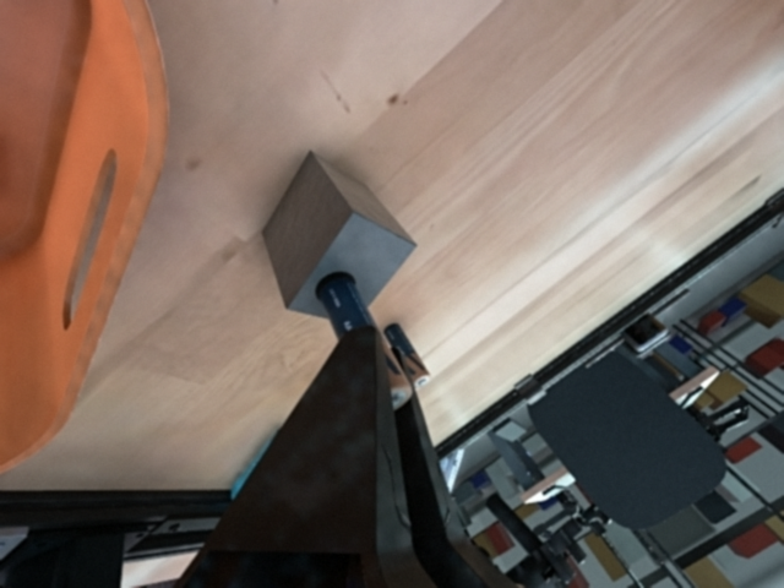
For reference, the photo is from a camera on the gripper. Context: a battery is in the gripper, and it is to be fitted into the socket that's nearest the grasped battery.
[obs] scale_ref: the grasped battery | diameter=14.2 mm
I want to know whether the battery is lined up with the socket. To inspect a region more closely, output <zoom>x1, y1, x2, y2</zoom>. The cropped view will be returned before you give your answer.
<zoom>270, 230, 400, 360</zoom>
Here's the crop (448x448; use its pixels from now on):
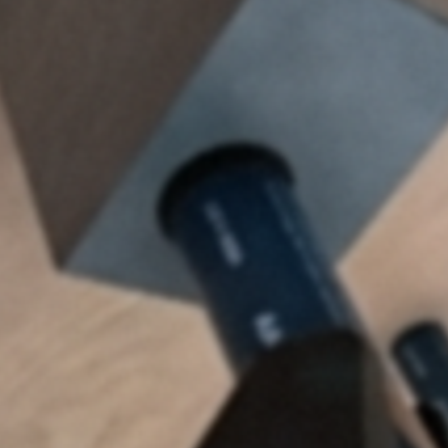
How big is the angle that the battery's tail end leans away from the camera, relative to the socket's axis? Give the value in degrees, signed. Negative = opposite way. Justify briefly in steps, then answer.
If it were straight, the battery would be seen about 45° from end-on
It's seen about 45° from end-on
Its tail end leans 45 - 45 = 0°
Answer: 0
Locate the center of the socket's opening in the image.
(227, 200)
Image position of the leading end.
(233, 213)
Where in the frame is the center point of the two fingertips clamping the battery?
(355, 387)
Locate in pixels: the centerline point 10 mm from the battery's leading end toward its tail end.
(262, 275)
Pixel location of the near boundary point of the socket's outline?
(202, 150)
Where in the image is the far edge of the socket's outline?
(248, 245)
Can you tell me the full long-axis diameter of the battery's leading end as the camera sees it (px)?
129 px
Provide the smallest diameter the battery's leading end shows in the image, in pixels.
91 px
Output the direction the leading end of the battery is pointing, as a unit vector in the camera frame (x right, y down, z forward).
[-0.41, -0.64, 0.64]
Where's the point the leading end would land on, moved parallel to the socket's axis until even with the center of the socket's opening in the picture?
(231, 210)
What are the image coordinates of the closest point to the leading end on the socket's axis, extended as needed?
(228, 203)
